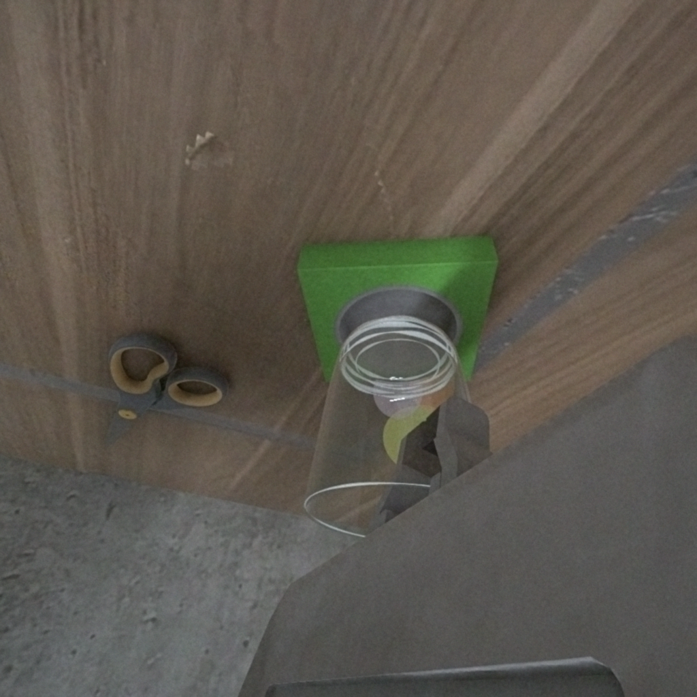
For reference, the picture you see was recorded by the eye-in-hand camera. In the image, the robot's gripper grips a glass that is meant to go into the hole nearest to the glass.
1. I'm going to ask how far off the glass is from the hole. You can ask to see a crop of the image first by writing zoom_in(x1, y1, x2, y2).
zoom_in(250, 210, 600, 560)
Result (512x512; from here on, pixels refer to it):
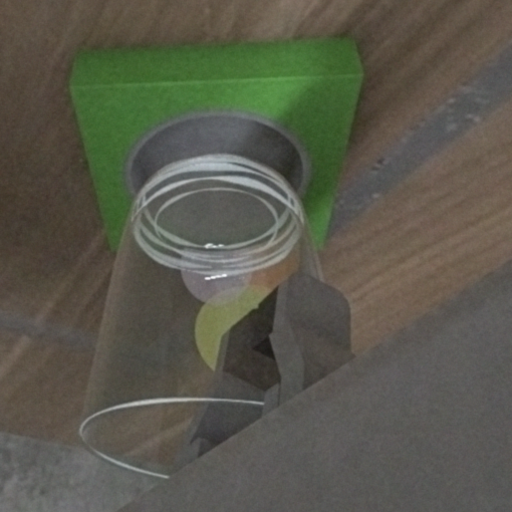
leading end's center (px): [215, 202]
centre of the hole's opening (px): [215, 179]
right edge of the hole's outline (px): [303, 176]
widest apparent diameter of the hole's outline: 172 px
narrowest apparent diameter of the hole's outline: 113 px
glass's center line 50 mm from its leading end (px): [215, 322]
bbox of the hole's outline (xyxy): [131, 115, 302, 229]
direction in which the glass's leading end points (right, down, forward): [0.08, -0.78, 0.62]
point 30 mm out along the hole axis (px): [217, 242]
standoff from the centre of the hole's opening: 10 mm
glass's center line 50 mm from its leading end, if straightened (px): [218, 322]
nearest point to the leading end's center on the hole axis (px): [216, 199]

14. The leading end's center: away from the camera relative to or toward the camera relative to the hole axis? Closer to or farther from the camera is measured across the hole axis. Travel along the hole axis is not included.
away

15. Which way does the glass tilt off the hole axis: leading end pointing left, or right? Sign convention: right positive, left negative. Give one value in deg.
1
